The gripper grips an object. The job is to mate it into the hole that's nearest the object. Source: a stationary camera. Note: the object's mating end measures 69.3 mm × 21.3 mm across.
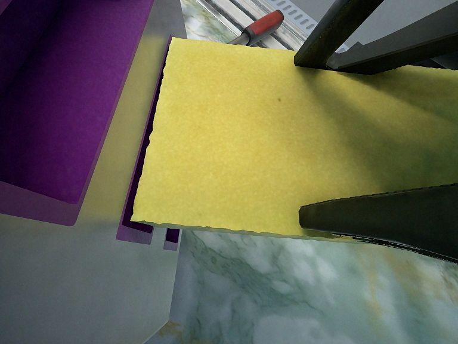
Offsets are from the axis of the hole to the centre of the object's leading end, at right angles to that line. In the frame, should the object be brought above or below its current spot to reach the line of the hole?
Below

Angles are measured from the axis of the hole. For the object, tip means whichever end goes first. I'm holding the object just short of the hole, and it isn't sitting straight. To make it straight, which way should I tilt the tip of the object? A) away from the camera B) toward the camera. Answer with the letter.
A

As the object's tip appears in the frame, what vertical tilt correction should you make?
Tip tilted down

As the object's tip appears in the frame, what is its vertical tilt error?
Tip tilted up
